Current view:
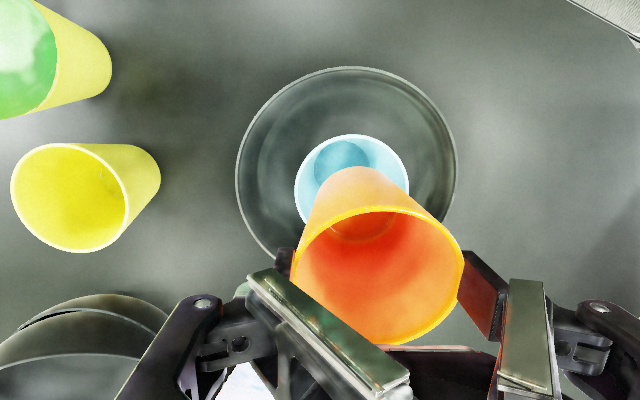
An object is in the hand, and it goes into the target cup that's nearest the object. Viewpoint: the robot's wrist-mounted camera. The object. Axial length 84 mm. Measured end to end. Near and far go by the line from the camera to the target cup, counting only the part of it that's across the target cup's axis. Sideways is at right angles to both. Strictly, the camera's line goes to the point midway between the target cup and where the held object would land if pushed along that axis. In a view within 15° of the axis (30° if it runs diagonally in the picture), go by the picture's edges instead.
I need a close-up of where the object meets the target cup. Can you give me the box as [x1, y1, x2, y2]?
[270, 100, 480, 310]
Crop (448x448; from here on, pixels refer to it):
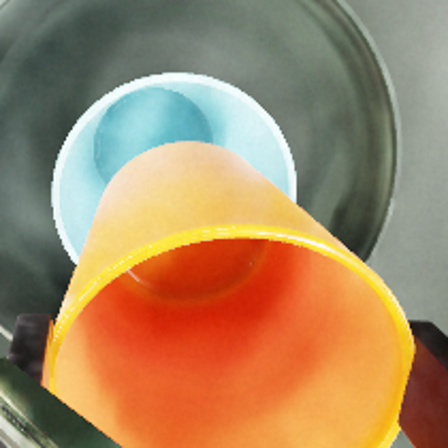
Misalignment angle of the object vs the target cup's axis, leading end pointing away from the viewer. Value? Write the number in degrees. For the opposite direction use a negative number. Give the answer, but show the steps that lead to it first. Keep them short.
If it were straight, the object would be seen about 19° from end-on
It's seen about 26° from end-on
Its rear end leans 26 - 19 = 7° away from the viewer, so its leading end points toward the viewer
Final answer: -7
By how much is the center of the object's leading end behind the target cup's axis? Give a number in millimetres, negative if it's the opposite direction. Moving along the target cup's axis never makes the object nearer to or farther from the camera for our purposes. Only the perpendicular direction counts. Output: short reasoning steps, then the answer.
Leading end at (184, 223), target cup at (174, 198)
Gap along the axis ≈ 8.1 mm
Pushed straight in, it lands at (181, 215)
Its miss has a component of 18.9 px away from the viewer
Scale that way ≈ 2.98 px/mm
Offset = 18.9 / 2.98 = 6.3 mm
Final answer: 6.3
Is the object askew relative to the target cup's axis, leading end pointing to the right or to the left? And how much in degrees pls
Right, 4°
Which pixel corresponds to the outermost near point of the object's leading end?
(151, 146)
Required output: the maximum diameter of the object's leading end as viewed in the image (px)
177 px
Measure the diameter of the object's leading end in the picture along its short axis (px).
157 px
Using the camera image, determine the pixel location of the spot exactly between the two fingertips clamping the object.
(216, 341)
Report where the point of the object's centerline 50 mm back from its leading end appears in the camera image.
(206, 308)
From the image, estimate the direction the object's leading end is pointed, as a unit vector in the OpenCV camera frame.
[-0.01, -0.42, 0.91]
